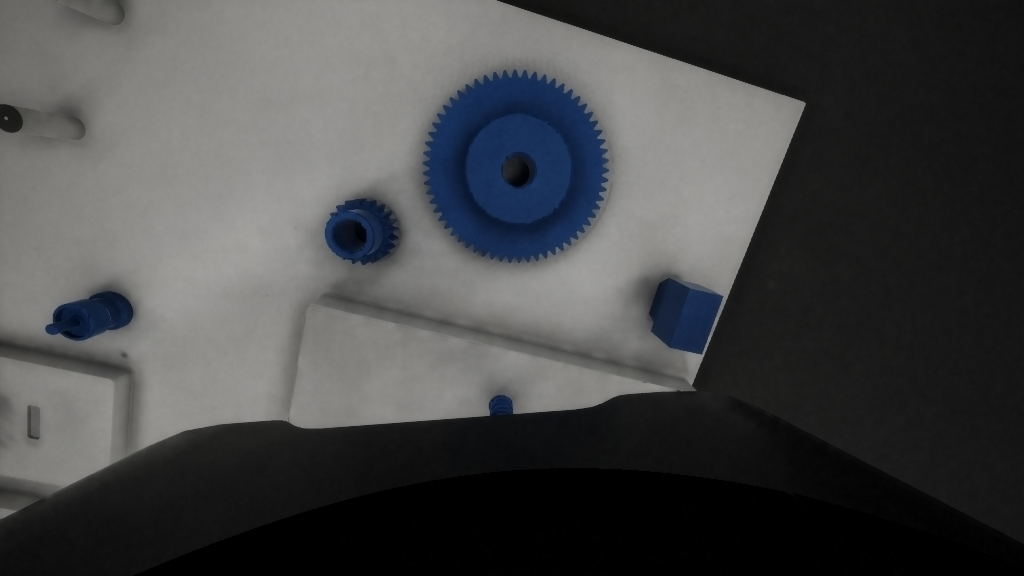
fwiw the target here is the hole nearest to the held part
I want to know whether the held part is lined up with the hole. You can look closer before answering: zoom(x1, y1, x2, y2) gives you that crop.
zoom(450, 360, 550, 460)
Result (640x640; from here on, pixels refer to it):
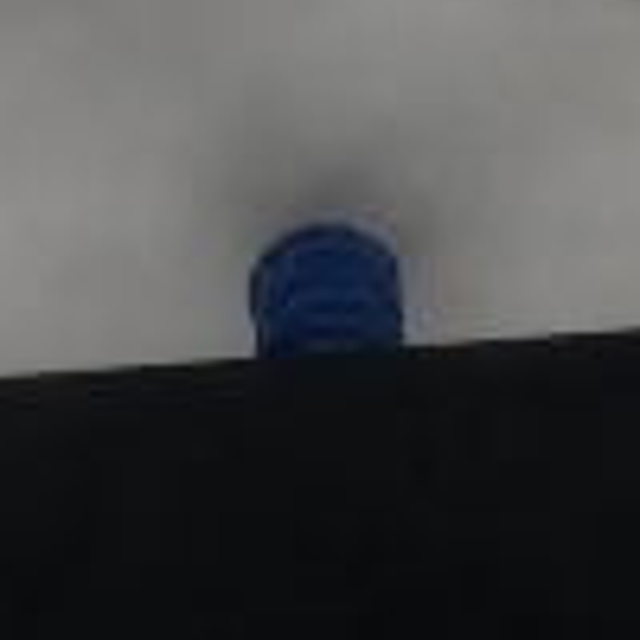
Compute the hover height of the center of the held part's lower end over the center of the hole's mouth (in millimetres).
3.1 mm
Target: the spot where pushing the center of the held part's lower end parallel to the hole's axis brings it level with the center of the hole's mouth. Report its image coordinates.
[326, 255]
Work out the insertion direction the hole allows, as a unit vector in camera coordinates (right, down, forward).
[-0.05, -0.24, 0.97]
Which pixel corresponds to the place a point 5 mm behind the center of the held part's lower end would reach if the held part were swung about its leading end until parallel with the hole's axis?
[330, 329]
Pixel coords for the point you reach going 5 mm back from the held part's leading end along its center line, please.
[329, 331]
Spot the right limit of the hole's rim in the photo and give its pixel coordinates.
[401, 291]
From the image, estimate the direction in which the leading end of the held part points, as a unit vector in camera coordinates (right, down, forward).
[-0.04, -0.25, 0.97]
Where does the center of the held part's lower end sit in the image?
[328, 283]
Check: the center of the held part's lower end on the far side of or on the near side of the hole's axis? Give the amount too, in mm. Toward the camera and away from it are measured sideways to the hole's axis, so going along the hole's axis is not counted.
Near side, 2.6 mm
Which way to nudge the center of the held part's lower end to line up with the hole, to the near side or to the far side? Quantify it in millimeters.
Far side, 2.6 mm
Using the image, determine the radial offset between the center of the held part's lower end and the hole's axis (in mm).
2.6 mm
